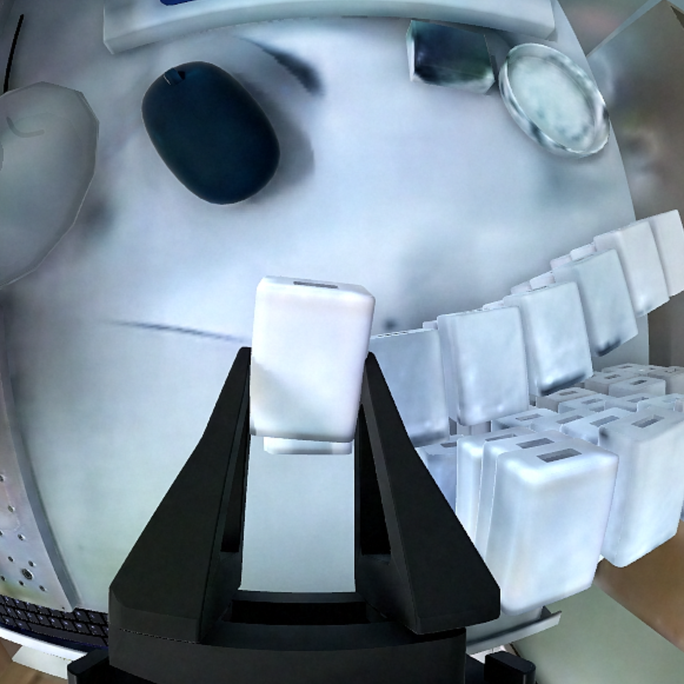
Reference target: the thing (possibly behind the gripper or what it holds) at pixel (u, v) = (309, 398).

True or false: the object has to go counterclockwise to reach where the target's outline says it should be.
True.
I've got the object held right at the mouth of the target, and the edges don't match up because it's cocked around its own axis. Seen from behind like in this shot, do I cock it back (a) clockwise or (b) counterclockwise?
b
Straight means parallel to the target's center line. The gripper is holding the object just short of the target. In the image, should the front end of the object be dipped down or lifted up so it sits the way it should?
down
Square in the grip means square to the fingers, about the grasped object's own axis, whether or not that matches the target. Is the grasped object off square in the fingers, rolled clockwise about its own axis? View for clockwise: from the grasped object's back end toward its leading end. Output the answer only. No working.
Yes
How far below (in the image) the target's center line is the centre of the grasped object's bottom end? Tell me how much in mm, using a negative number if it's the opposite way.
-21
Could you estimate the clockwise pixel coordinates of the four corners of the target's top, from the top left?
[266, 339], [351, 338], [350, 453], [270, 455]
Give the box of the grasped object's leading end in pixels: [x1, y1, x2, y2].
[254, 274, 364, 409]
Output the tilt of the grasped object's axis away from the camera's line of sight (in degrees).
19.2
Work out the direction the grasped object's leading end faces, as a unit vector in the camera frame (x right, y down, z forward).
[-0.04, -0.32, 0.95]
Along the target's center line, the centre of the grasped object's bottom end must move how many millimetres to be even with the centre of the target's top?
Hard to tell when looking along the axis: probably 10 to 26 mm. A look from the side would settle it.
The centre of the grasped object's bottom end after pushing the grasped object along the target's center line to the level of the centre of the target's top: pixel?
[306, 343]
